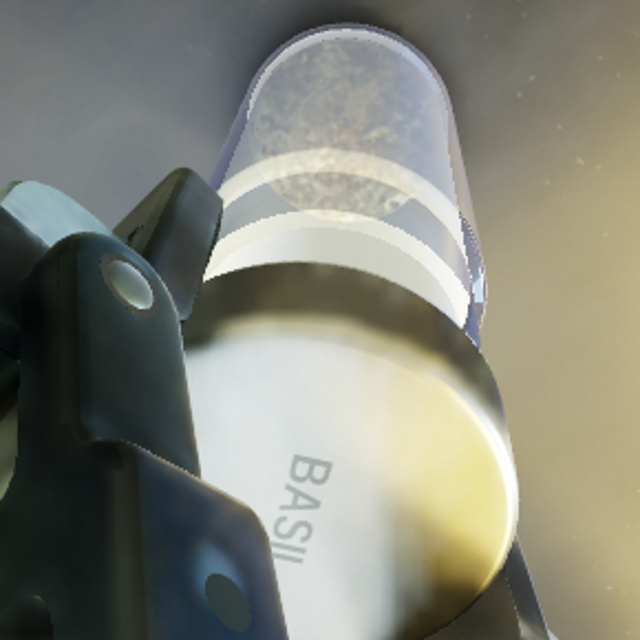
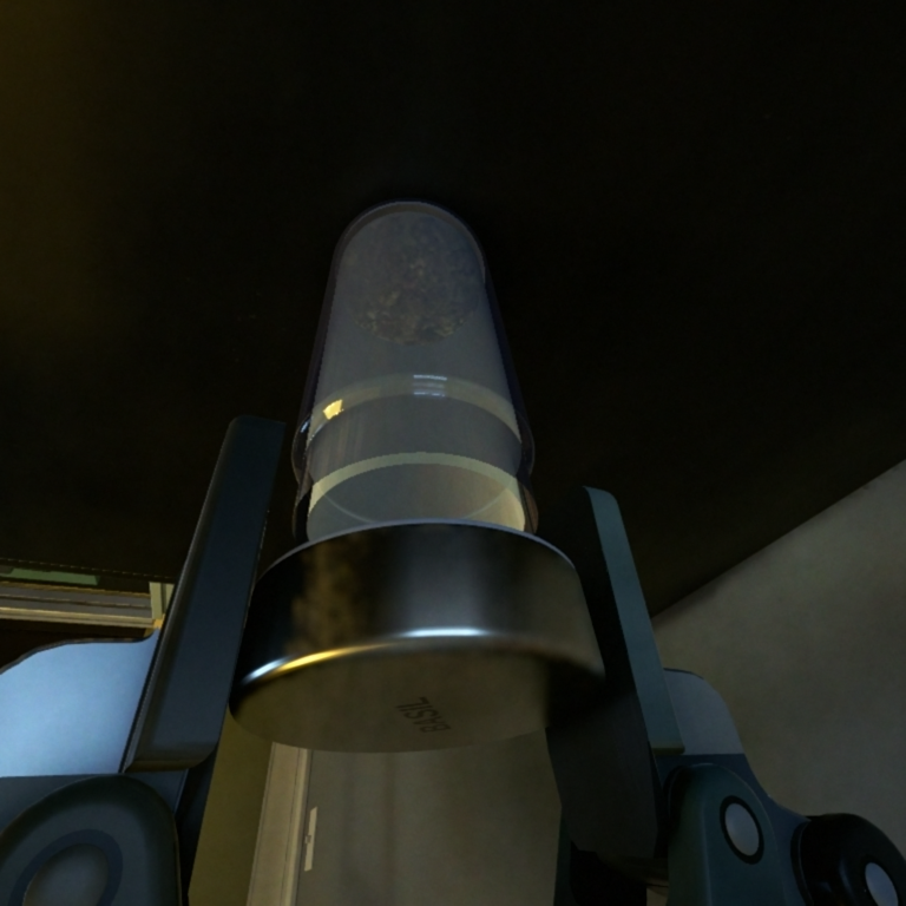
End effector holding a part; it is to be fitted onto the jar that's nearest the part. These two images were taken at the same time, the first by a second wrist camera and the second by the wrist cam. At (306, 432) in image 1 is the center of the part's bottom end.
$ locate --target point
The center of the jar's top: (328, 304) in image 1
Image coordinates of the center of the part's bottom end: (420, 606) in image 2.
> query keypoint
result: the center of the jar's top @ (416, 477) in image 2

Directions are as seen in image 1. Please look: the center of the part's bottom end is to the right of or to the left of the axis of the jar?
Left
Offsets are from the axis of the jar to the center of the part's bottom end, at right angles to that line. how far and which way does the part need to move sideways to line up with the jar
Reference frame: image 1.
1 mm right
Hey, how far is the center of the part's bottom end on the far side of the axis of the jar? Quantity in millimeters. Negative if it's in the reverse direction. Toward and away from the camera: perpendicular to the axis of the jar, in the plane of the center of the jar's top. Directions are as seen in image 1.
+2
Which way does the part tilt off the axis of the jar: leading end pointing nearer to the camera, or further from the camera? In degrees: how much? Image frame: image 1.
1° further
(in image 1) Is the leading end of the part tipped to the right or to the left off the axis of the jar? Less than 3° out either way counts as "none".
none
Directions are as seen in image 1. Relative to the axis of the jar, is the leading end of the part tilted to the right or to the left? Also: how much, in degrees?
0°
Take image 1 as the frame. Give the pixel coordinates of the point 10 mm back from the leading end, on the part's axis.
(299, 491)
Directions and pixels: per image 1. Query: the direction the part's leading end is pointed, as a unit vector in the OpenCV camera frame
[0.05, -0.46, 0.89]
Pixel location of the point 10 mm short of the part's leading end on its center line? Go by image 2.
(422, 682)
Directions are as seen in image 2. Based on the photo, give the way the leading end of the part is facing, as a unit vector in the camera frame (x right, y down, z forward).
[-0.08, -0.74, 0.67]
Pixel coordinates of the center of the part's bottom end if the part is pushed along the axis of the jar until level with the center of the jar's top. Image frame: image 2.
(416, 469)
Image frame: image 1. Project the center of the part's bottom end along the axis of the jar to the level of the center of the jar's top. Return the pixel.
(320, 317)
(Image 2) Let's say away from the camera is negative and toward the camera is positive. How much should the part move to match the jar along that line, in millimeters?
-2 mm
